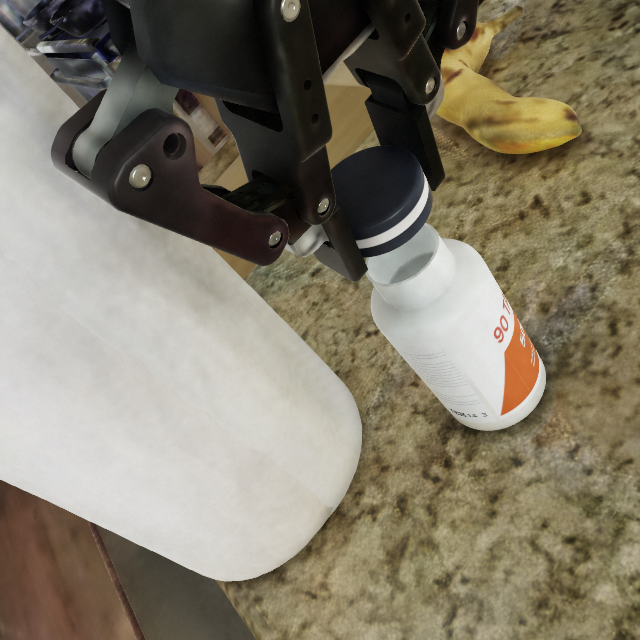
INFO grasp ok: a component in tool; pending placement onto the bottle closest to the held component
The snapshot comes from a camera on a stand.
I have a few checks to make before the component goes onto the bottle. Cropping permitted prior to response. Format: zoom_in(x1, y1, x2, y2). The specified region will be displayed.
zoom_in(270, 110, 500, 340)
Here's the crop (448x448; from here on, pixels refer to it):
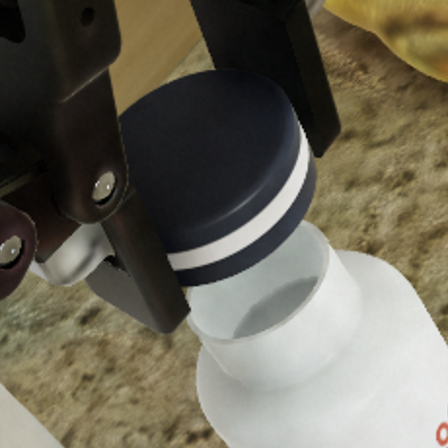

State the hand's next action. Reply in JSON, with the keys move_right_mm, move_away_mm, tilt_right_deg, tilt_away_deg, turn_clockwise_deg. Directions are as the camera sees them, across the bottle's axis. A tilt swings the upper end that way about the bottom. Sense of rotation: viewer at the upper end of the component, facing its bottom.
{"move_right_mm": -1.8, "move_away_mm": 2.7, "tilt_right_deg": -5, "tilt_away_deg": 7, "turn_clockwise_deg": 0}
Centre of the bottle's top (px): (255, 279)
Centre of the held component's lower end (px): (212, 202)
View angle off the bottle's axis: 50 degrees
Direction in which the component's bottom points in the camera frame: [0.42, 0.53, 0.73]
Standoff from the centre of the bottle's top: 23.1 mm
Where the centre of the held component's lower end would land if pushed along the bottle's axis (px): (267, 281)
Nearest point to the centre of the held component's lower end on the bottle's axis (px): (199, 201)
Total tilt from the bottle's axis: 8 degrees
